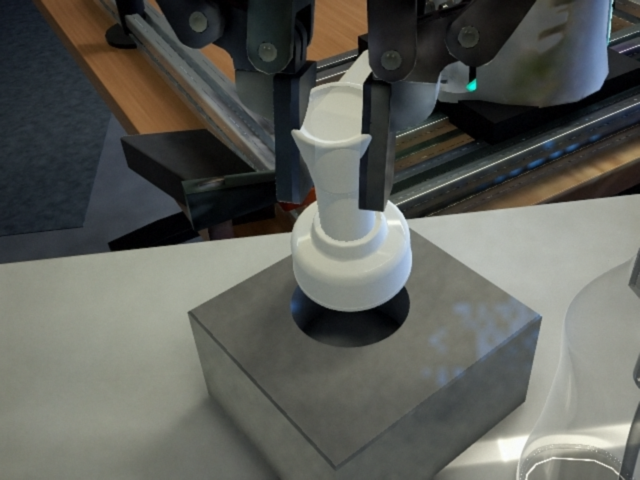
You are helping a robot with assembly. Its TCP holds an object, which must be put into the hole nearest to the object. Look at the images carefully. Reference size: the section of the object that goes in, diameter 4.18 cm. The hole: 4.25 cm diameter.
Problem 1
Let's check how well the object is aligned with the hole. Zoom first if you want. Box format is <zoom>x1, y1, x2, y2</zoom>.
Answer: <zoom>170, 10, 560, 400</zoom>
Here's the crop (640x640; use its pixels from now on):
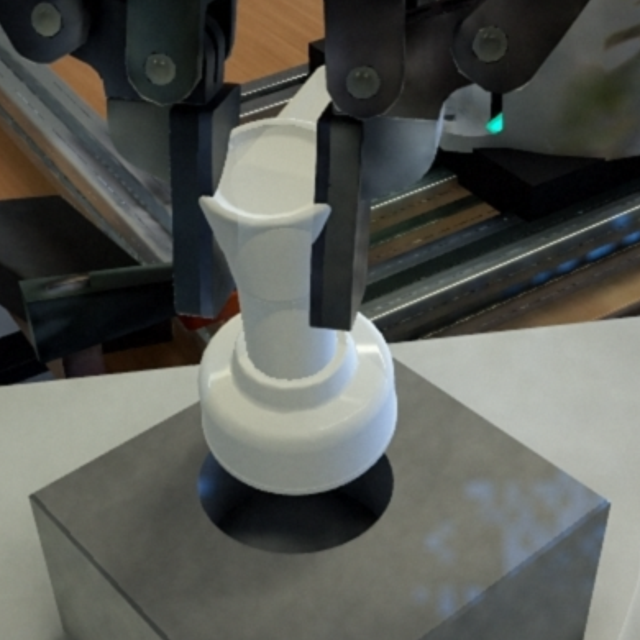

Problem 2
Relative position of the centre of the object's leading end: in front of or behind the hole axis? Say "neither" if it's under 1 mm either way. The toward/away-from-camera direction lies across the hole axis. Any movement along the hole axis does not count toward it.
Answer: Behind

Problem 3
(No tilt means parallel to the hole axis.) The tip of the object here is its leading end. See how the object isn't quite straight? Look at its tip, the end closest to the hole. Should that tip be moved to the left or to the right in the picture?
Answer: Left

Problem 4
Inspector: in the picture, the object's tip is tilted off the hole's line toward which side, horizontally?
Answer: Right

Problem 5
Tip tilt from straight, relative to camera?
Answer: 12° away from the camera.

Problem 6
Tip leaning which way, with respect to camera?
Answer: Away from the camera.

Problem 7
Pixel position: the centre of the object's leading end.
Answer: (299, 412)

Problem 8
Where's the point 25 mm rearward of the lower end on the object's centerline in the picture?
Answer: (290, 338)

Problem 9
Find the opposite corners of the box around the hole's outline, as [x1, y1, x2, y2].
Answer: [198, 414, 393, 553]

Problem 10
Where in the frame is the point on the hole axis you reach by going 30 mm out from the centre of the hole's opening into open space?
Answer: (290, 373)

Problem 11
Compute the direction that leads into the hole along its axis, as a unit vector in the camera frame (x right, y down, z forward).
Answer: [0.06, 0.76, 0.64]

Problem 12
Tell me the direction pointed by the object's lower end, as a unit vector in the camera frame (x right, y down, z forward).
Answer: [0.11, 0.61, 0.79]

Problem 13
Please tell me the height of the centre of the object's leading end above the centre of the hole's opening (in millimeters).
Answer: 13

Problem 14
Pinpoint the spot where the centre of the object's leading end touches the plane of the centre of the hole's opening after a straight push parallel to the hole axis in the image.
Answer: (301, 455)

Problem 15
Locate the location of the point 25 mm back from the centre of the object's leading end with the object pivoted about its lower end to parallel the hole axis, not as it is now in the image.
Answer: (295, 320)

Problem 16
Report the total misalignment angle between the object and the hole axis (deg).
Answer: 12
